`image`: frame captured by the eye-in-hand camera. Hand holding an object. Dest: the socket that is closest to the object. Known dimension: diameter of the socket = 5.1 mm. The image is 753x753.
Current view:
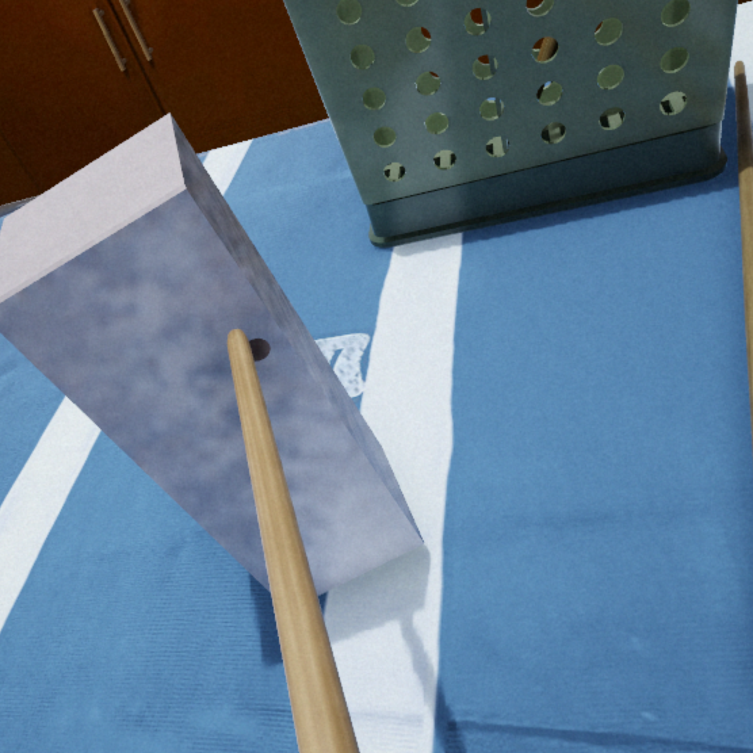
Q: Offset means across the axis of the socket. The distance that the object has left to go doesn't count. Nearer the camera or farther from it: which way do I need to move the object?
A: Farther from it.

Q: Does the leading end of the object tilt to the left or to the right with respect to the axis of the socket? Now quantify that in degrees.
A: right, 1°

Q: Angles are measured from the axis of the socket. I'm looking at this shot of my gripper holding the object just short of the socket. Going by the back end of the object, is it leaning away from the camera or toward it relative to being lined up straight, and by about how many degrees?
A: Toward the camera, 4°

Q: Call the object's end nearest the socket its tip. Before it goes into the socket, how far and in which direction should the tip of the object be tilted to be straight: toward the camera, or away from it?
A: 4° toward the camera
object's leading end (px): (236, 334)
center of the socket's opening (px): (256, 349)
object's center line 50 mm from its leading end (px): (281, 538)
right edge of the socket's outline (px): (270, 346)
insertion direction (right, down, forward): [-0.20, -0.62, 0.76]
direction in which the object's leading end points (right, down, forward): [-0.18, -0.57, 0.80]
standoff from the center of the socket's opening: 0.003 m
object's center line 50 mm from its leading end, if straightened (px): (290, 554)
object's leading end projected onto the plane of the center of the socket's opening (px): (234, 326)
